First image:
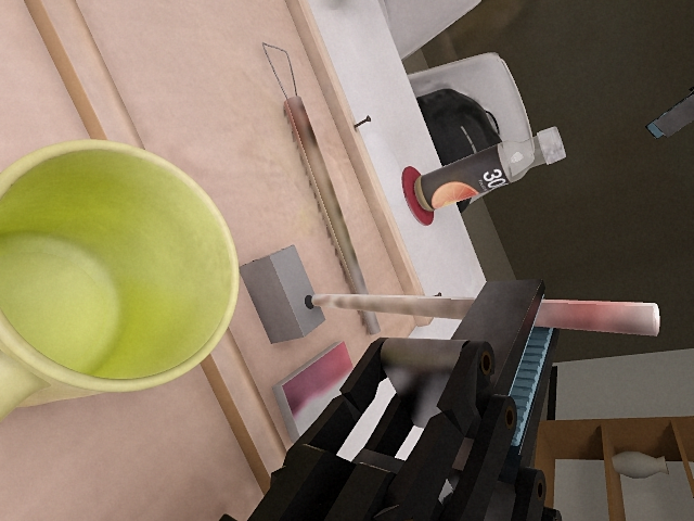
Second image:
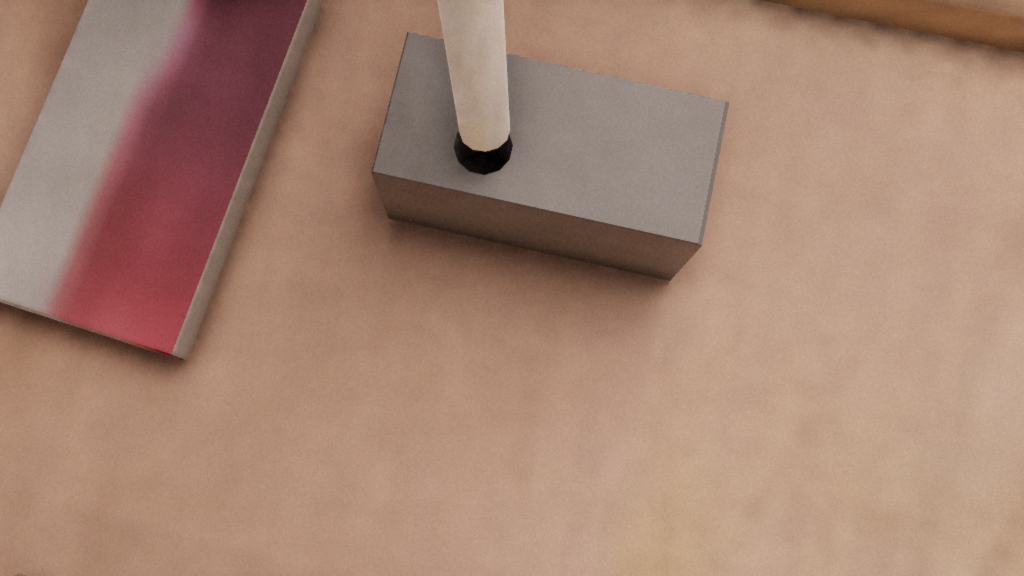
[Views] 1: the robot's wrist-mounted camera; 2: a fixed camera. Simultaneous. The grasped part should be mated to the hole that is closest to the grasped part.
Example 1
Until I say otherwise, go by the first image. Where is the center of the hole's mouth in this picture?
(309, 302)
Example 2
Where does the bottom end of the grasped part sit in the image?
(316, 300)
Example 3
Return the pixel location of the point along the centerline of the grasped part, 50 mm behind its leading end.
(367, 303)
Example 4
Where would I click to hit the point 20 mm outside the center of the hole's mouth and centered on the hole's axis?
(331, 296)
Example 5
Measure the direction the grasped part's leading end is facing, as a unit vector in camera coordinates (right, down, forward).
[-0.66, 0.04, 0.75]
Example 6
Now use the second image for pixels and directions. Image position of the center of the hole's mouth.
(483, 146)
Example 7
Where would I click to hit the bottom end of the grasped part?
(484, 130)
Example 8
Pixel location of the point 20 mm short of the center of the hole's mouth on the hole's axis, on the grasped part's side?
(482, 106)
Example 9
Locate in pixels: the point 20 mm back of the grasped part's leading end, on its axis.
(476, 51)
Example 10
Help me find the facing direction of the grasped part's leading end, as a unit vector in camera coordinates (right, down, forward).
[0.04, 0.47, 0.88]
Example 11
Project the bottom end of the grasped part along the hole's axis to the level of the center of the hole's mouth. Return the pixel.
(484, 143)
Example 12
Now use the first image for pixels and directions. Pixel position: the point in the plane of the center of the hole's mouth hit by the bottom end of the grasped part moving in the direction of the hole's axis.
(309, 302)
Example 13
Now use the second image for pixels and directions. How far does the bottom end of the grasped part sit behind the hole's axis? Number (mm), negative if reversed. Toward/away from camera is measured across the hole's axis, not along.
+0.4
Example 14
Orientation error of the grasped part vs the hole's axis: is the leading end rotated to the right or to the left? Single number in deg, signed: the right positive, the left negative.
+3
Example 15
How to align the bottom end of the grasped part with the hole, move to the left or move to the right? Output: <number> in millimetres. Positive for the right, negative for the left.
-0.3
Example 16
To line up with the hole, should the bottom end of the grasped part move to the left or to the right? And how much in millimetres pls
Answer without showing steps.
Left, 0.3 mm
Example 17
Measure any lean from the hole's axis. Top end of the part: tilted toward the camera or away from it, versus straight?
Away
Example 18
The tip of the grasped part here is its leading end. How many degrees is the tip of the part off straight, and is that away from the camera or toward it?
18°, toward the camera
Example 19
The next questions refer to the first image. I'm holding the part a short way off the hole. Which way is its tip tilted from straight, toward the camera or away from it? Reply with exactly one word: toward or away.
away
